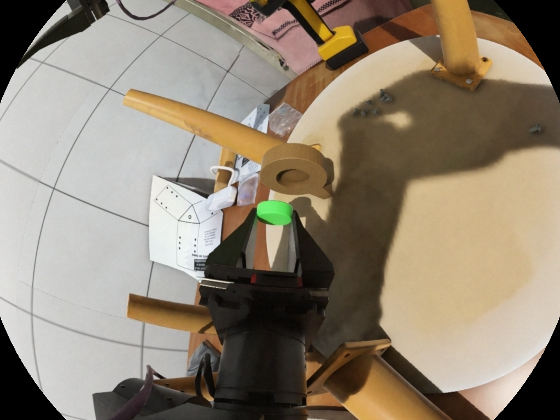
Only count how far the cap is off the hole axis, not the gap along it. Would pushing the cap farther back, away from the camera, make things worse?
Yes

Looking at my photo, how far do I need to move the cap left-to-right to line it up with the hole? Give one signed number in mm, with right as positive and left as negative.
+15.7 mm

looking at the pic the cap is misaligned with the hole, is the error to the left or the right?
to the left
